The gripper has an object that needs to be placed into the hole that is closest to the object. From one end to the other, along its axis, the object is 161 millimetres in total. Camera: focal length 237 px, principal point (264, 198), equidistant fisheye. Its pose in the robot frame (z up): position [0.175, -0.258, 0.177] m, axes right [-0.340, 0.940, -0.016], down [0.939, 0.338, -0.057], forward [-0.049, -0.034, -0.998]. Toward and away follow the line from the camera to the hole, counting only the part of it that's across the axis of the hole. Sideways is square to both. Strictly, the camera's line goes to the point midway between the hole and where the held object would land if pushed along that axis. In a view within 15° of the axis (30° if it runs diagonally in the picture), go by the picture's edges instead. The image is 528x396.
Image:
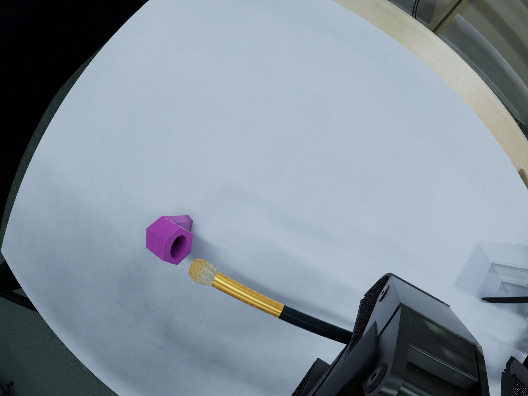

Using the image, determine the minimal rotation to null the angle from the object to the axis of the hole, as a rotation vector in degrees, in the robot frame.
[19, -2, 4]

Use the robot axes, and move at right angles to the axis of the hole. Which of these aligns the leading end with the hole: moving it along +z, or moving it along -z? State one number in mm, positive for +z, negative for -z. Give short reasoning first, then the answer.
Move down in the image ≈ -4.6 mm, along [0.93, -0.17, 0.34]
Move farther from the camera ≈ 0.0 mm, along [0.38, 0.41, -0.83]
z: -4.6 × 0.34 + 0.0 × -0.83 = -1.6 mm
Answer: -1.6

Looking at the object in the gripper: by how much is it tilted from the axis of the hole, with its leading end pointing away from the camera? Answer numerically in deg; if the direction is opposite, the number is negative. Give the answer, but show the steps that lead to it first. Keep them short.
If it were straight, the object would be seen about 52° from end-on
It's seen about 71° from end-on
Its rear end leans 71 - 52 = 19° farther from the camera, so its leading end points closer to the camera
Answer: -19

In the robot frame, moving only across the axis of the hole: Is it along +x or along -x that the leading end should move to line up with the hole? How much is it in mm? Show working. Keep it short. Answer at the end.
Move down in the image ≈ -4.6 mm, along [0.93, -0.17, 0.34]
Move farther from the camera ≈ 0.0 mm, along [0.38, 0.41, -0.83]
x: -4.6 × 0.93 + 0.0 × 0.38 = -4.3 mm
Answer: -x, 4.3 mm

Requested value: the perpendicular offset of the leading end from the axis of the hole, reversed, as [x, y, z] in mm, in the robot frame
[-4.2, 0.7, -1.5]
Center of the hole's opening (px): (178, 247)
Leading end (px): (189, 264)
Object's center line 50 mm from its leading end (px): (277, 309)
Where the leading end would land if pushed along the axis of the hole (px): (174, 253)
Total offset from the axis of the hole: 4.6 mm
